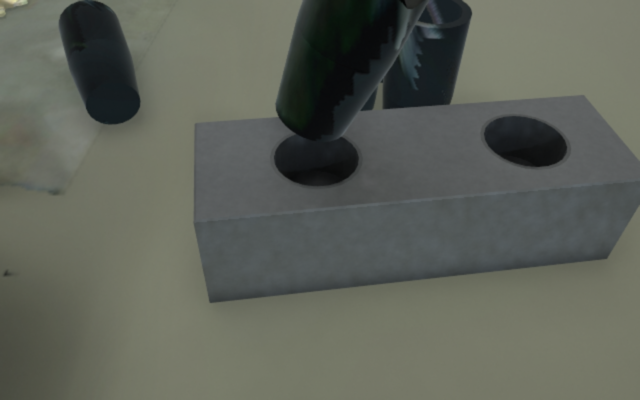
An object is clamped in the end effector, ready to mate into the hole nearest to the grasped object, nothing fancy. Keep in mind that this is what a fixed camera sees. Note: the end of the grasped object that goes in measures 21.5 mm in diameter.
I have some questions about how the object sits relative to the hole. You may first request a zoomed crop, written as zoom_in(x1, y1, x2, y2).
zoom_in(130, 0, 440, 310)
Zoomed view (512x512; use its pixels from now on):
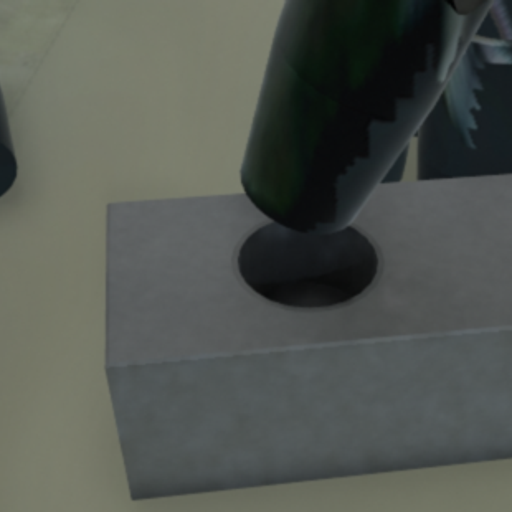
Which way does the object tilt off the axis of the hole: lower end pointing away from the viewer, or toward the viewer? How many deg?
Away, 6°
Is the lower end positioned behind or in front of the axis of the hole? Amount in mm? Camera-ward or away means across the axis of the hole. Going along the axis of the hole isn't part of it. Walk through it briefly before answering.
Lower end at [300, 187], hole at [307, 259]
Gap along the axis ≈ 13.0 mm
Pushed straight in, it lands at [299, 254]
Its miss has a component of 5.3 px away from the viewer
Scale that way ≈ 4.07 px/mm
Offset = 5.3 / 4.07 = 1.3 mm
=> Behind, 1.3 mm
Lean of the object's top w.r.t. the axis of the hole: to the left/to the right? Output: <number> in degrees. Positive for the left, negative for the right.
-18
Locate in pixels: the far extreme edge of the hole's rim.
[308, 216]
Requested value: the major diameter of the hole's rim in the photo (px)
140 px
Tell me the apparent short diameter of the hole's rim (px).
91 px
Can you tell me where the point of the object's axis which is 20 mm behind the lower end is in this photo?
[349, 81]
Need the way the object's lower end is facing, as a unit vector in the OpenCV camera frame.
[-0.34, 0.60, 0.73]
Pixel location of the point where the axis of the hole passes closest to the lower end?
[309, 193]
